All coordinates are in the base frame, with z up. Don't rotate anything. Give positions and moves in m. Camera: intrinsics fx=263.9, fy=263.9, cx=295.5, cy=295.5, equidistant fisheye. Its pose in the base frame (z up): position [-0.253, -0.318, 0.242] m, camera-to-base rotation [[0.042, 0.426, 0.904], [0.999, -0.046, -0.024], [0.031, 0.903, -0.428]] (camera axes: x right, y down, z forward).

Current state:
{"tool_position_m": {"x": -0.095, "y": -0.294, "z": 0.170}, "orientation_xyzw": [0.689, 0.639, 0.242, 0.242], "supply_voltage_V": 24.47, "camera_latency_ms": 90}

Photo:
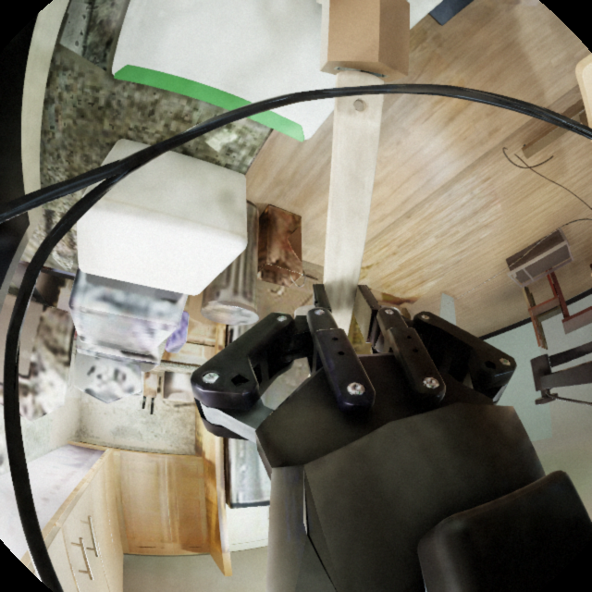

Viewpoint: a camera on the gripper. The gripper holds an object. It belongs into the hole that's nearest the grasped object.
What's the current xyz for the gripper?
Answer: {"x": -0.095, "y": -0.294, "z": 0.170}
